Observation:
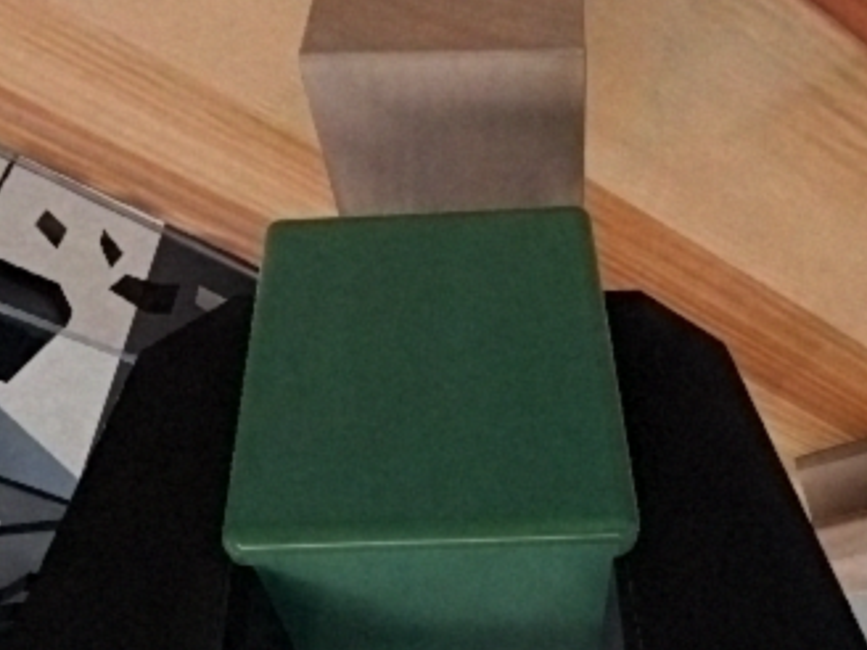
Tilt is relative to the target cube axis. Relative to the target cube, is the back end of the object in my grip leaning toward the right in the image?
Yes
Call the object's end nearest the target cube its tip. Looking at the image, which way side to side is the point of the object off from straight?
Left
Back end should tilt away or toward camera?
away
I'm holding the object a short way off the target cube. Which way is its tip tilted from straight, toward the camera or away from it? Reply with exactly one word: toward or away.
away
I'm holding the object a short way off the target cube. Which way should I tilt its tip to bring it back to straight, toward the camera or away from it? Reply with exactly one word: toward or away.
toward
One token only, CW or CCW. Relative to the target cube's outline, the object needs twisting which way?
CCW
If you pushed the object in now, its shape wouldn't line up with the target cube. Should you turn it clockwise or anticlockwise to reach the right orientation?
Turn it anticlockwise.
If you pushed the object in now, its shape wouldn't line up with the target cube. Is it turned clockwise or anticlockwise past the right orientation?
It's turned clockwise past it.
